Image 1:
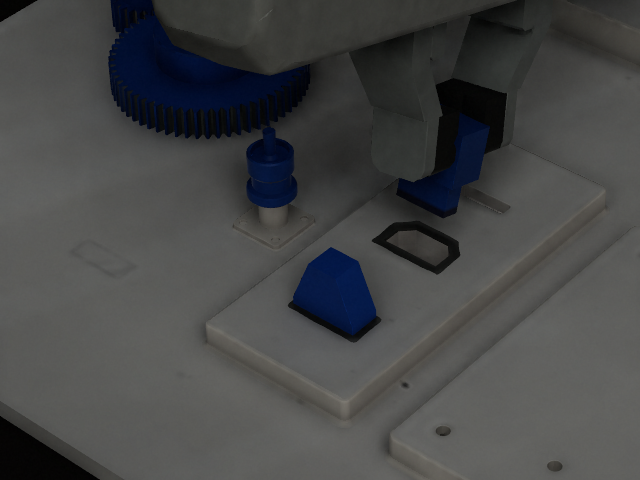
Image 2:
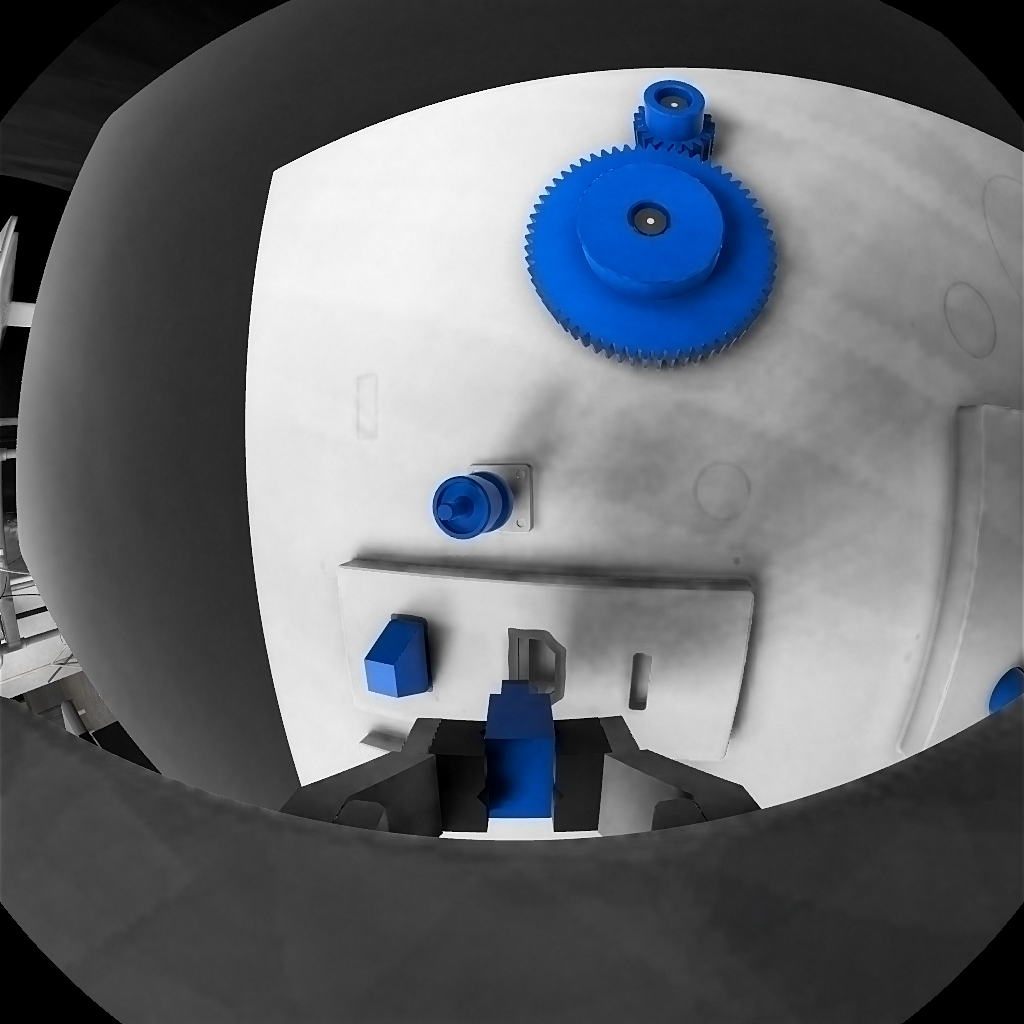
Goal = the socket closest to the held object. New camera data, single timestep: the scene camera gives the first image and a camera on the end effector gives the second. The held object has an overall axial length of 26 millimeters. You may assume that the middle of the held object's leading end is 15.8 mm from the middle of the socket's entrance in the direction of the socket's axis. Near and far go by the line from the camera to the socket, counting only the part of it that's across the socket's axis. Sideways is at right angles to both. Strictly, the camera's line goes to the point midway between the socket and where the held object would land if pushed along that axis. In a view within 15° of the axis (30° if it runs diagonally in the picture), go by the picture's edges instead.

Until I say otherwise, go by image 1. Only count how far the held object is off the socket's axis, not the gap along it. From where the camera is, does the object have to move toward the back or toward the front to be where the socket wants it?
back
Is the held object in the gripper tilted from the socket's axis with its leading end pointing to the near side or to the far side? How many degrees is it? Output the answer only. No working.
near side, 13 deg
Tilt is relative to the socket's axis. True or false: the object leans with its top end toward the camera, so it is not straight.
False
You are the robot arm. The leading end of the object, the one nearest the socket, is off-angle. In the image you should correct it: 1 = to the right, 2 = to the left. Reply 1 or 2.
1
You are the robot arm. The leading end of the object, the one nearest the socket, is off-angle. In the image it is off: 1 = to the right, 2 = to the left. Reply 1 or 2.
2
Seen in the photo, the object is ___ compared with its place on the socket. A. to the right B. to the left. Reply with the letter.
A
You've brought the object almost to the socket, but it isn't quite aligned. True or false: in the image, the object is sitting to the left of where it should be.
False
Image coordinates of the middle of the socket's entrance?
x=421, y=244
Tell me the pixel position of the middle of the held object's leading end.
x=428, y=202
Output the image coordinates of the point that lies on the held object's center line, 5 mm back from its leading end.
x=431, y=186
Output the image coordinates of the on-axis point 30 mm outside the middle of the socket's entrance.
x=421, y=158
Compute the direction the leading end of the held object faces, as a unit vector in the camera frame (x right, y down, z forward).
[-0.16, 0.88, 0.45]
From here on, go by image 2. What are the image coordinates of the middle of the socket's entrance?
x=536, y=671
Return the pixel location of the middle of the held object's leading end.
x=520, y=709
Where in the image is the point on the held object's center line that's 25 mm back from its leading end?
x=520, y=778
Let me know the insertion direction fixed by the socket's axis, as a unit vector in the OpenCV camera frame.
[0.29, -0.12, 0.95]
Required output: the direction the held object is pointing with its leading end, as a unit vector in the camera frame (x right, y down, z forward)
[0.02, -0.13, 0.99]
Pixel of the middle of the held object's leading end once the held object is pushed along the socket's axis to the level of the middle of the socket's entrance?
x=536, y=679
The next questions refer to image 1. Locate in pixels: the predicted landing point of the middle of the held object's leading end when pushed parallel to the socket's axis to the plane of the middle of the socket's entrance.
x=428, y=247
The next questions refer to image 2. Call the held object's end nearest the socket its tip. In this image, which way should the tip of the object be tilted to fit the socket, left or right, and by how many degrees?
Right, 15 degrees
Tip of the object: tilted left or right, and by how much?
Left by 15°
